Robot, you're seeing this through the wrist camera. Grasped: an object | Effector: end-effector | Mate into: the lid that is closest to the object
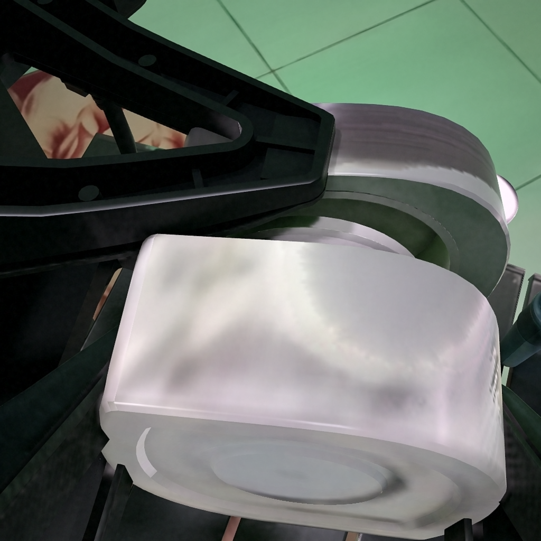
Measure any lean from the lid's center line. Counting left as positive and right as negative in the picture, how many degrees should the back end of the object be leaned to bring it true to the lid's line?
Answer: -3°
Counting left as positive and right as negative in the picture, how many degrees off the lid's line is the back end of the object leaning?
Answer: 3°
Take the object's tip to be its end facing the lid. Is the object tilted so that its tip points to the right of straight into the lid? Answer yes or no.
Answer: yes
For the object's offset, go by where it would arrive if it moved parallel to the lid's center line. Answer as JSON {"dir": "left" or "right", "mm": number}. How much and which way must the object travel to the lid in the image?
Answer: {"dir": "right", "mm": 3}
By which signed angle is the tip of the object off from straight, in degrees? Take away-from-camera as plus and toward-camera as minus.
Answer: +2°
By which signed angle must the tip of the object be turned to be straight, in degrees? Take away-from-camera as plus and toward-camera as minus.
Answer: -2°
